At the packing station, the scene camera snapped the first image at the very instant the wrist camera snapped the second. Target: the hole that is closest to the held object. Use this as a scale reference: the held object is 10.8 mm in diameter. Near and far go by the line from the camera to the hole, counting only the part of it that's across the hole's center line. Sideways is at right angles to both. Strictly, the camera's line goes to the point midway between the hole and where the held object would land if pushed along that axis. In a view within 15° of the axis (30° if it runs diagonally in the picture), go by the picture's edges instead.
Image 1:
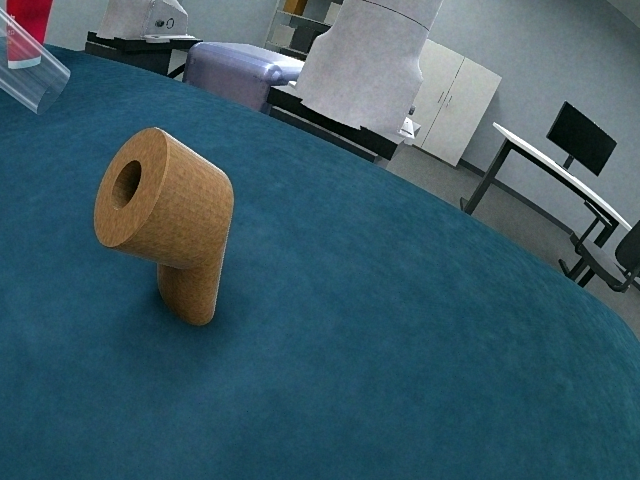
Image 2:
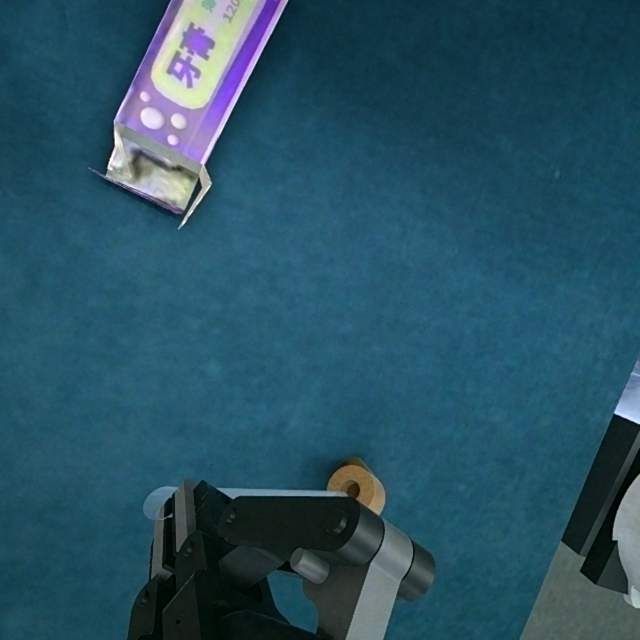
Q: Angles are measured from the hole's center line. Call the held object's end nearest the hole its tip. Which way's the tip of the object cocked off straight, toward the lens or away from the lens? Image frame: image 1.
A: Away

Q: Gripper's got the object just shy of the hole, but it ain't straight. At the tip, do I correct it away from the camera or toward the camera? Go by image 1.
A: Toward

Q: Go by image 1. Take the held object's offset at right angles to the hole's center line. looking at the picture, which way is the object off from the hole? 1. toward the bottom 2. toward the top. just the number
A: 2

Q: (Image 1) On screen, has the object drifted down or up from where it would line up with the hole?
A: Up

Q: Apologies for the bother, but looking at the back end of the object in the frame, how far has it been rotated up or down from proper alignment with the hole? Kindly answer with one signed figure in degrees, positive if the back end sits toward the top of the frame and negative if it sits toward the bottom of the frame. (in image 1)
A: +5°

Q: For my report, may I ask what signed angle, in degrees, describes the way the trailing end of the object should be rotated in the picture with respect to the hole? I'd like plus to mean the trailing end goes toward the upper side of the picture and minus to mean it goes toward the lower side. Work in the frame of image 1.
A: -5°

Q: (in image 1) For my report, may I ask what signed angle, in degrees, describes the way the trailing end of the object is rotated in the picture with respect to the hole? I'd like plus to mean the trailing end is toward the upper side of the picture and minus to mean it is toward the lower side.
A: +5°

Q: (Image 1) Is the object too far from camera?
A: No
